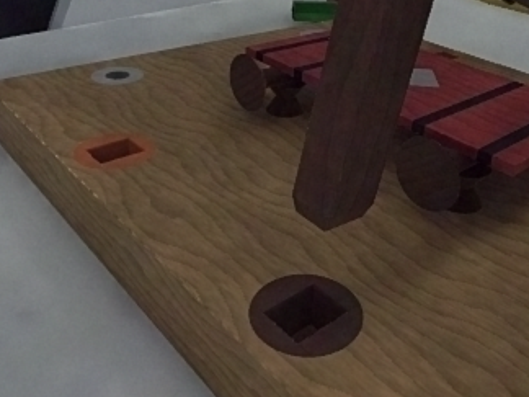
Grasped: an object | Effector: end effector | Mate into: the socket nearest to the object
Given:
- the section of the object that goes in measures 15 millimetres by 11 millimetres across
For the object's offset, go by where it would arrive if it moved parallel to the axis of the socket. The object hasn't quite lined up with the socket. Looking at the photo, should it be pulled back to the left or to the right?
It should be pulled back to the left.
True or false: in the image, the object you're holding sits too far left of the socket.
False
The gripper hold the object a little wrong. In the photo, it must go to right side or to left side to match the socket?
Left side
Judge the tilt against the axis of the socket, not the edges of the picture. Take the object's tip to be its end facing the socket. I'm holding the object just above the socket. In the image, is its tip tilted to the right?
No
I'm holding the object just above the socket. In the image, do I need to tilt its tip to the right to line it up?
Yes
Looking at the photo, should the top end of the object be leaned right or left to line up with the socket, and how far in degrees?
Left, 9°
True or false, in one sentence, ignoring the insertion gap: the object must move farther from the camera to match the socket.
True, it must move farther from the camera.
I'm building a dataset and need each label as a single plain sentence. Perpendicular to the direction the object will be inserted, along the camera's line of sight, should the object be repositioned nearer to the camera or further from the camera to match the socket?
It should be repositioned further from the camera.
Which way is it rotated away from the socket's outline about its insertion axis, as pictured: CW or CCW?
CCW
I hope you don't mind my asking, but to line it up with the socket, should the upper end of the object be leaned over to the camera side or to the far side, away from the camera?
Camera side
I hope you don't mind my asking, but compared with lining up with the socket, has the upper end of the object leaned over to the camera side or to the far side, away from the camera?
Far side
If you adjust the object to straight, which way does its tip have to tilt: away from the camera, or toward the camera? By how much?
Away from the camera, 4 degrees
